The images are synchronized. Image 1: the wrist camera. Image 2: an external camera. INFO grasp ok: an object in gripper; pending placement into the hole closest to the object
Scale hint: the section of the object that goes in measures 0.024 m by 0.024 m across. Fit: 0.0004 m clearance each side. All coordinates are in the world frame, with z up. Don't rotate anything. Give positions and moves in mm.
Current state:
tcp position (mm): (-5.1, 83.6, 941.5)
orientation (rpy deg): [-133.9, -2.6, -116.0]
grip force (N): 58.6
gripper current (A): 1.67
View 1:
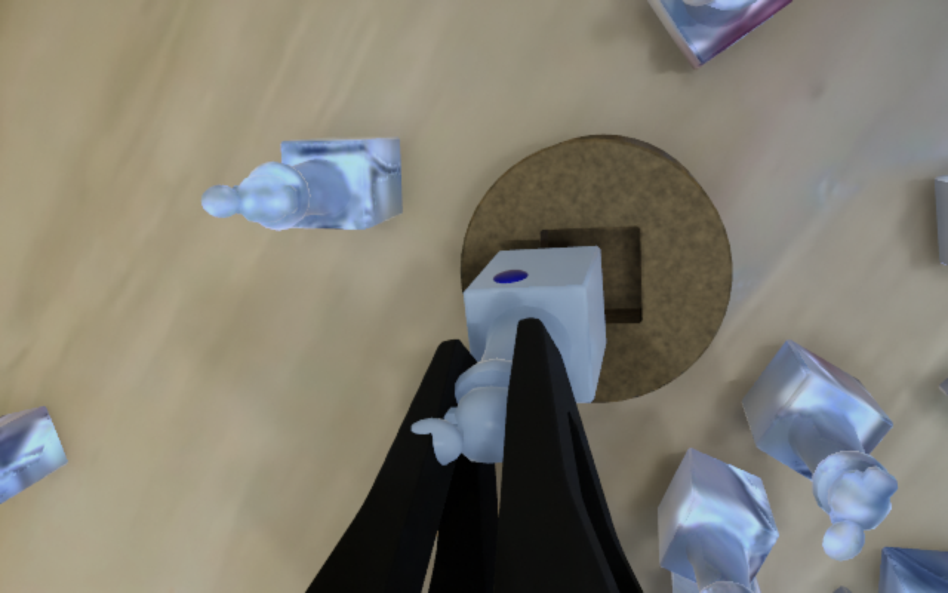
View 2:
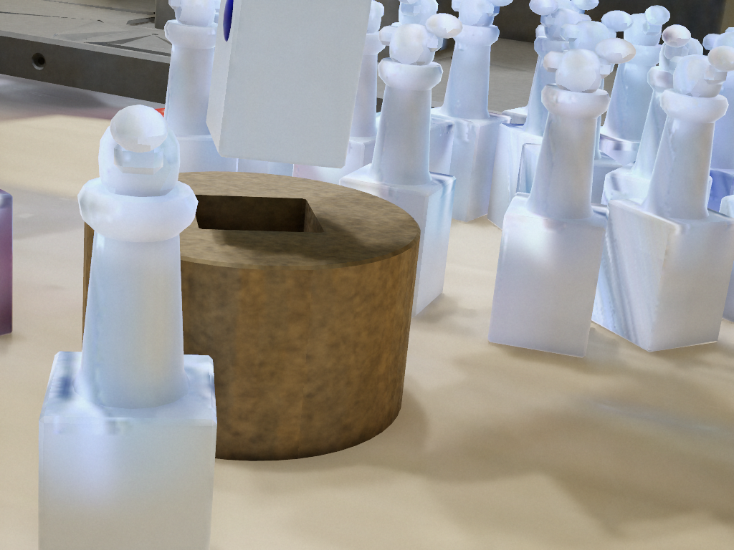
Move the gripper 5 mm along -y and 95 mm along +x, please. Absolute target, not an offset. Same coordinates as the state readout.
(89.9, 78.6, 941.5)
